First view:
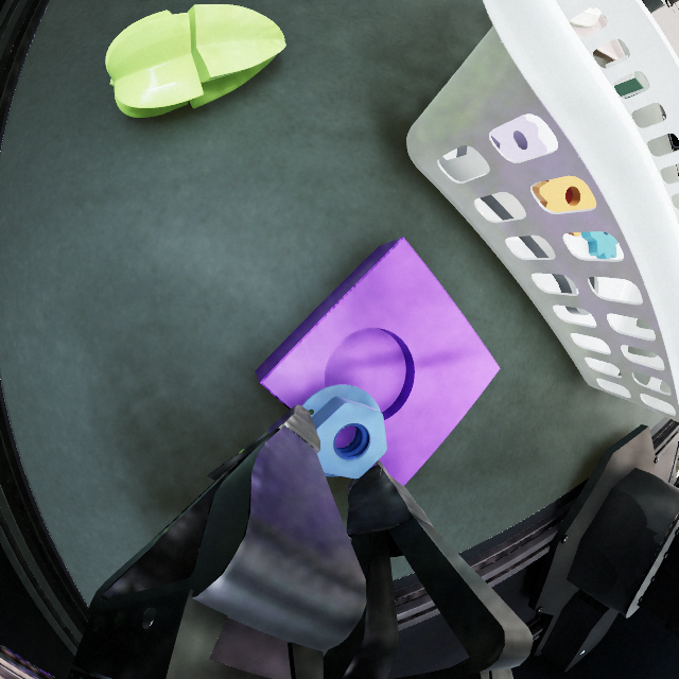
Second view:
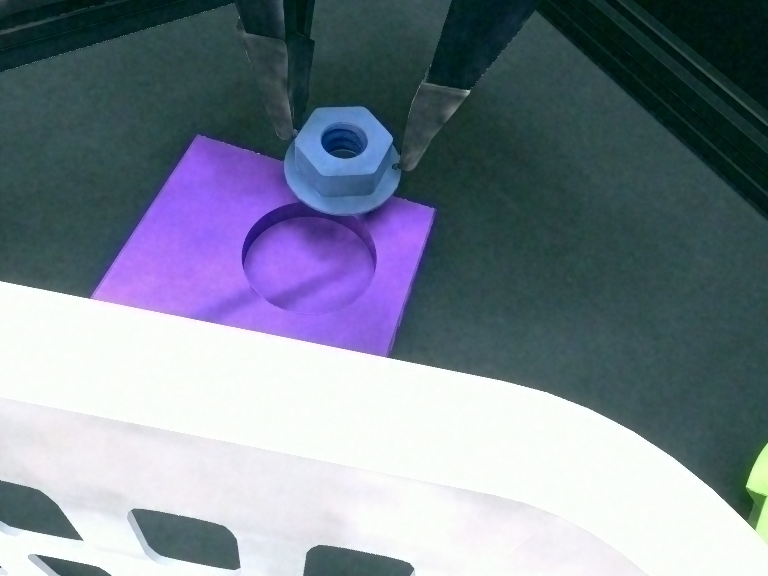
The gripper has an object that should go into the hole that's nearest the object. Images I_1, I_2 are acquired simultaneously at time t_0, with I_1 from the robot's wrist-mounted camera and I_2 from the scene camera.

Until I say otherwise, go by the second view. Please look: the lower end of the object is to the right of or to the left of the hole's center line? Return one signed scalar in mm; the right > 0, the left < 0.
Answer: 8.0
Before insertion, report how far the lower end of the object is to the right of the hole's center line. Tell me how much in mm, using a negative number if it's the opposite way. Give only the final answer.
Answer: 8.0
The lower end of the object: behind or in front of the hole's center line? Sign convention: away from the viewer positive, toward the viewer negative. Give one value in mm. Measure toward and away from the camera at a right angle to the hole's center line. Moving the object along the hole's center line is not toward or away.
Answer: 22.5
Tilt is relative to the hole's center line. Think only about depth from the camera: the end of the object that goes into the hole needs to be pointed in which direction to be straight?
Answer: Toward the camera
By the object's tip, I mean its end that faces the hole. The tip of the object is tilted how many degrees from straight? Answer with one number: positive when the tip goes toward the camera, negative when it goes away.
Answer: -3°
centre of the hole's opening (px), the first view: (372, 377)
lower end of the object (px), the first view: (338, 431)
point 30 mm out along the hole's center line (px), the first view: (410, 394)
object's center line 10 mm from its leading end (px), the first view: (349, 440)
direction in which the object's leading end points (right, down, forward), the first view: [-0.36, -0.05, 0.93]
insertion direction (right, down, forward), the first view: [-0.32, -0.08, 0.95]
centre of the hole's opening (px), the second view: (310, 254)
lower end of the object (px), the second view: (343, 168)
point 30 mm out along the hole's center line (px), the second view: (311, 187)
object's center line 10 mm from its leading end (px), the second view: (344, 145)
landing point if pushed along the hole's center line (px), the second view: (340, 195)
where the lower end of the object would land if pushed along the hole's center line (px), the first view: (328, 420)
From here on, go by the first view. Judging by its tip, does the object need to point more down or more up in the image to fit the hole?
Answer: up
